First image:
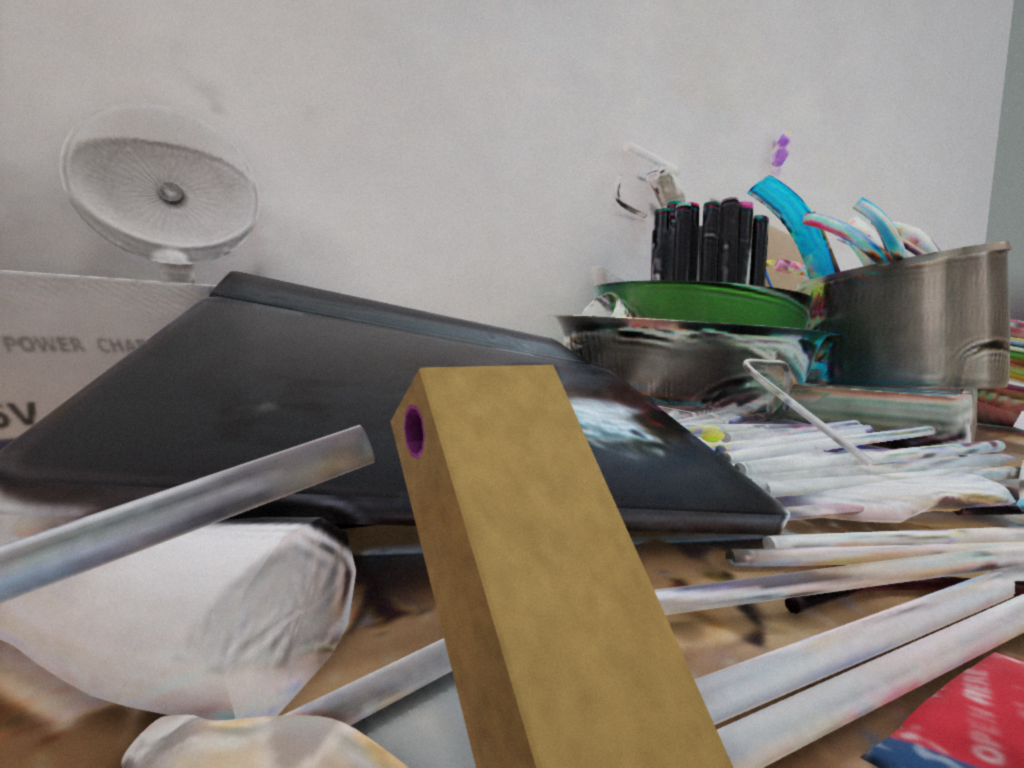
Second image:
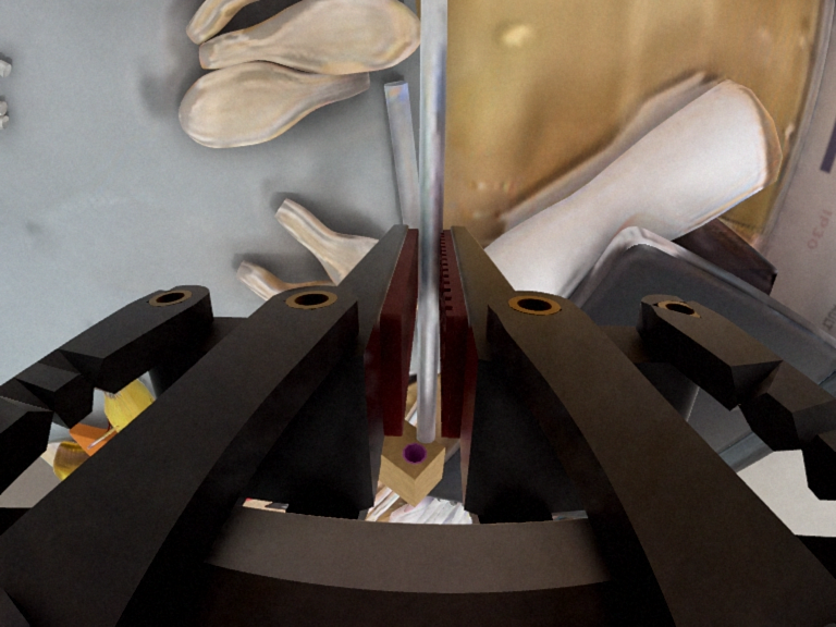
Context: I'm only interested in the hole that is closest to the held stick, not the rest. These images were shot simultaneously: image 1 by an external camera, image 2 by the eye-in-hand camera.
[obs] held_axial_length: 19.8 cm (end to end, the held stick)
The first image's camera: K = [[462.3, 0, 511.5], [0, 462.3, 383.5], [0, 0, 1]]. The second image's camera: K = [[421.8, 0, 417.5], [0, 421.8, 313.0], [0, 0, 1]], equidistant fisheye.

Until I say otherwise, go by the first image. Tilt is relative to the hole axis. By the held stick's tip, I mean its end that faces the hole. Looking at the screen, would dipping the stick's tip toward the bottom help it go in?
Yes
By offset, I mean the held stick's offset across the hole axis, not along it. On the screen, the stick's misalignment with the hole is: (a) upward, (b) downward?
(b) downward
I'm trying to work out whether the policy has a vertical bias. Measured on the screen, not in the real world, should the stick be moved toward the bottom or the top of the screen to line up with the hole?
Top
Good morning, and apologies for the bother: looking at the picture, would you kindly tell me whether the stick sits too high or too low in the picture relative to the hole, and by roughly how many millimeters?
Too low, by 1 mm
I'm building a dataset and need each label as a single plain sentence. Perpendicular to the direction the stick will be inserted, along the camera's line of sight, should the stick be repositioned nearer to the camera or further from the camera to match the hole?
It should be repositioned nearer to the camera.
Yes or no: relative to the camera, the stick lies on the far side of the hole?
Yes
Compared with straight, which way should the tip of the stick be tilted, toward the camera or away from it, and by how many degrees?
Away from the camera, 7°
